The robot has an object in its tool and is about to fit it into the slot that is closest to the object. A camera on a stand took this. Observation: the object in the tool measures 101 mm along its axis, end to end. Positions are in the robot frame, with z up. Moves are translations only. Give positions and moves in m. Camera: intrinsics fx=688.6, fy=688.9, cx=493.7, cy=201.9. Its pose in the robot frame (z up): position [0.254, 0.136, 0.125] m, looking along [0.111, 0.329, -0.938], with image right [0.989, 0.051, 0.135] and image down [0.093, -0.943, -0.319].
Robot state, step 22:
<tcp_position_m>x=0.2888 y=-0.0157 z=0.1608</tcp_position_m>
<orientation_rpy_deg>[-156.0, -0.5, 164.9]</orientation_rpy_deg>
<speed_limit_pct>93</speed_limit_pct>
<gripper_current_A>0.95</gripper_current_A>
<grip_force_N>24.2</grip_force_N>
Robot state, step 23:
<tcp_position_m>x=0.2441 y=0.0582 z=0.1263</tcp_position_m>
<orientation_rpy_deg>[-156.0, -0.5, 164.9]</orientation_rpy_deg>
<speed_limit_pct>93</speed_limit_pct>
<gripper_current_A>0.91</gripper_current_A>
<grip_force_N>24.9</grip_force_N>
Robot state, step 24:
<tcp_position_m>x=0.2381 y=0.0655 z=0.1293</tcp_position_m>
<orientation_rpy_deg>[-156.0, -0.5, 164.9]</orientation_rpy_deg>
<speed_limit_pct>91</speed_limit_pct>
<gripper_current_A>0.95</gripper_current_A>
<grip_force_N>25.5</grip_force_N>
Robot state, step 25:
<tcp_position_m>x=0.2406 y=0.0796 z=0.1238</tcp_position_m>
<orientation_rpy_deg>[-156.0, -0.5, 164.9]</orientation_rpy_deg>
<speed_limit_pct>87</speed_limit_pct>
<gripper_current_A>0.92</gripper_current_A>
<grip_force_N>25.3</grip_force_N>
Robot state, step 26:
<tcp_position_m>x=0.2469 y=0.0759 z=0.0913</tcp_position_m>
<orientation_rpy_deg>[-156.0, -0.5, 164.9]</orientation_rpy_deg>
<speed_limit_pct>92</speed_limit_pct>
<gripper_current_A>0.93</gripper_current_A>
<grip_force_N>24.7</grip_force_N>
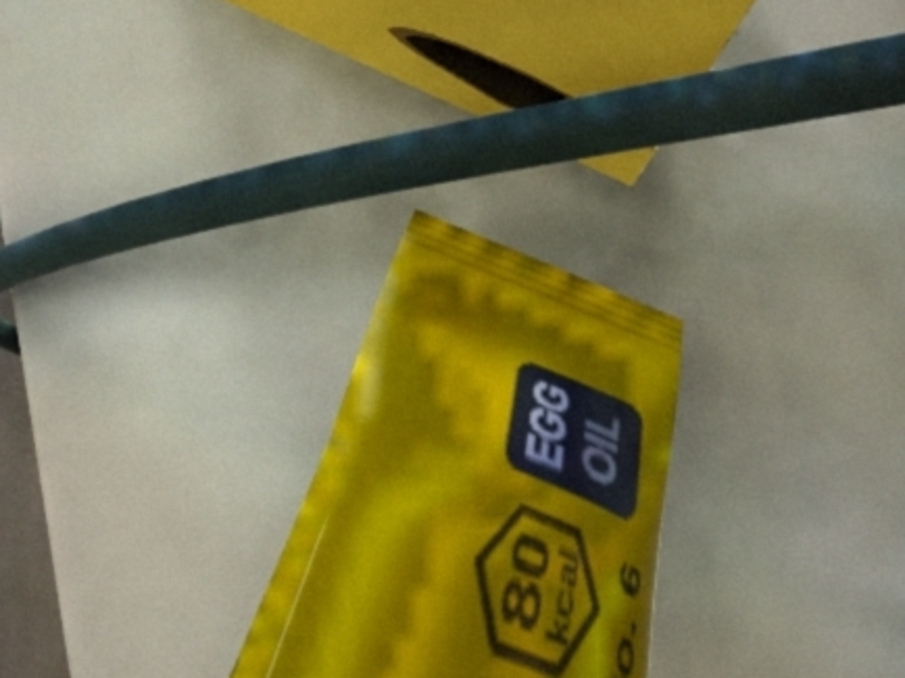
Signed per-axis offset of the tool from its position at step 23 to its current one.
x=0.0028 y=0.0177 z=-0.0350

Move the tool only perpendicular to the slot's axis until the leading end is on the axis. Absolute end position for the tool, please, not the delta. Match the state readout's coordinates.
x=0.2363 y=0.0790 z=0.0914
